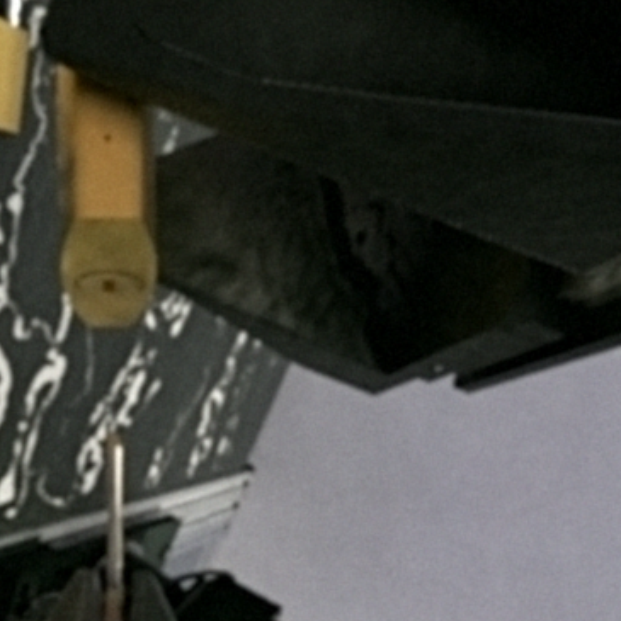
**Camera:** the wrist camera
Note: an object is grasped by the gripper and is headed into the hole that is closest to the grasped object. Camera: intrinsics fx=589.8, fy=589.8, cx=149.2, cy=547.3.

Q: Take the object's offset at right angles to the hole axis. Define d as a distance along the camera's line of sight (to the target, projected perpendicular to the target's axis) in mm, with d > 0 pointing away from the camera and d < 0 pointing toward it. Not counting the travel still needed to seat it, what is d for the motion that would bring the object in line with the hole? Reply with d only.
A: 7

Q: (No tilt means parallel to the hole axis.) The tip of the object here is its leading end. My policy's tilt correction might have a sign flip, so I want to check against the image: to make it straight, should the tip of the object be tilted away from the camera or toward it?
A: The tip should be tilted away from the camera.

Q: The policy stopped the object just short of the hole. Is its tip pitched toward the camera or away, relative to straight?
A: Its tip is pitched toward the camera.

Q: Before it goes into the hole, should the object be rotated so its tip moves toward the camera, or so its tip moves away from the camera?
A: It should be rotated so its tip moves away from the camera.
